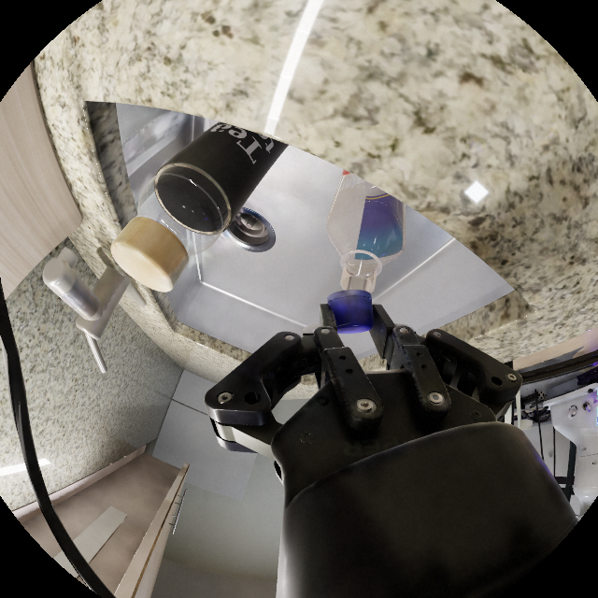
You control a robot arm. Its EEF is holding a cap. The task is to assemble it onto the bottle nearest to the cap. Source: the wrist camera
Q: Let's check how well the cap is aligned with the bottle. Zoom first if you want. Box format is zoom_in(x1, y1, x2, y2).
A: zoom_in(300, 250, 410, 360)
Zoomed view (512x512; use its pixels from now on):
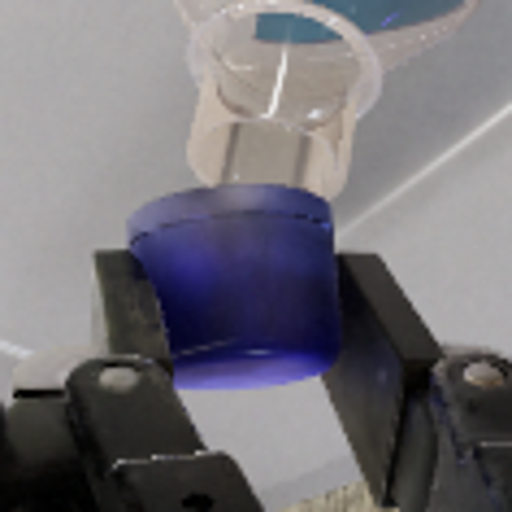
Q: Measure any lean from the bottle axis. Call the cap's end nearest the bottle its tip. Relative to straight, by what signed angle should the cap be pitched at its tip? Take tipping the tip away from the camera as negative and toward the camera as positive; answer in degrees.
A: -14°
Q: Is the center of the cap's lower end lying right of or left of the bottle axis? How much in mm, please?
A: Left, 4.0 mm
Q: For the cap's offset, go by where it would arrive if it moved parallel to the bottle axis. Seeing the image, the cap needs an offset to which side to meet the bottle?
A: The right
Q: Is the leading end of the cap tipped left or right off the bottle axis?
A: Left
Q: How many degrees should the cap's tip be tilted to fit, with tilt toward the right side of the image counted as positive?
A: 15°
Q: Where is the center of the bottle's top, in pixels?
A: (267, 164)
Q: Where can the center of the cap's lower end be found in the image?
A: (229, 218)
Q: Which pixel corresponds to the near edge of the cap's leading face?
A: (242, 182)
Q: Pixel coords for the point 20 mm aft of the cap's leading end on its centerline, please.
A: (238, 352)
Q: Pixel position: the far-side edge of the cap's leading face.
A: (218, 248)
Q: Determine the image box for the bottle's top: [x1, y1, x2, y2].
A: [187, 112, 346, 211]
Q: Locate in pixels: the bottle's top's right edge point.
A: (347, 181)
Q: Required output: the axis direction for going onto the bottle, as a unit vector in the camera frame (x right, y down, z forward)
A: [0.28, -0.83, 0.48]
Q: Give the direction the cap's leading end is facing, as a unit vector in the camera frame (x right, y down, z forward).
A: [-0.01, -0.95, 0.31]
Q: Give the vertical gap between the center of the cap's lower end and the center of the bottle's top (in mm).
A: 11.5 mm
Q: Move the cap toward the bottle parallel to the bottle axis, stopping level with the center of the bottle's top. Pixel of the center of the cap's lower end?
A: (242, 155)
